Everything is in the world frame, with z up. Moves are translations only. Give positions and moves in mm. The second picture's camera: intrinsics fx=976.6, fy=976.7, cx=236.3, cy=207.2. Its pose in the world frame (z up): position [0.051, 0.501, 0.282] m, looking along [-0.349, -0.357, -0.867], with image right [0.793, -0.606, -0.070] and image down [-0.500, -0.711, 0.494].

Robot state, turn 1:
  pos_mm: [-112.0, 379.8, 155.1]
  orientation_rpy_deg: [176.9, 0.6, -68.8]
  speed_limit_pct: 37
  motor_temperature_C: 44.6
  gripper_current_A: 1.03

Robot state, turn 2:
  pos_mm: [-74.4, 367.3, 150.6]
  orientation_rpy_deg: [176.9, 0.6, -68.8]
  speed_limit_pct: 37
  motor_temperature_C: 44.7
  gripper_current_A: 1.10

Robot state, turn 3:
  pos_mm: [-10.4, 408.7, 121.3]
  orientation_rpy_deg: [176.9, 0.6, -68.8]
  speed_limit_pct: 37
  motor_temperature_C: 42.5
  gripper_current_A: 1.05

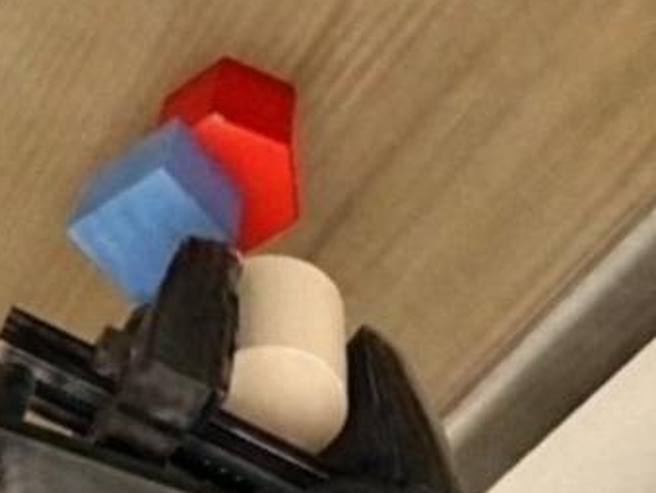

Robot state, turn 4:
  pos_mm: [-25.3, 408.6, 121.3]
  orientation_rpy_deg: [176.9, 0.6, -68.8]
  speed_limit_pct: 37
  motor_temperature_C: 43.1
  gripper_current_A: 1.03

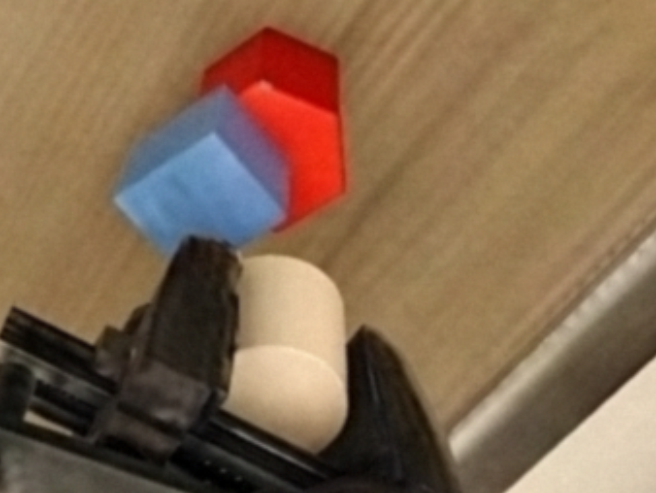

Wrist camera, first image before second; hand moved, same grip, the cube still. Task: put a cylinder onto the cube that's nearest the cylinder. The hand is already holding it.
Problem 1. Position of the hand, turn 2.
[-74.4, 367.3, 150.6]
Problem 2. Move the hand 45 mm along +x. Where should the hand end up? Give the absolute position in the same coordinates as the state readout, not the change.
[19.7, 408.6, 121.3]
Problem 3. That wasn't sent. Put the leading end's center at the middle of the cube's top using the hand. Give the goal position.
[-34.9, 425.6, 92.8]
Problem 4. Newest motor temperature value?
43.1 C
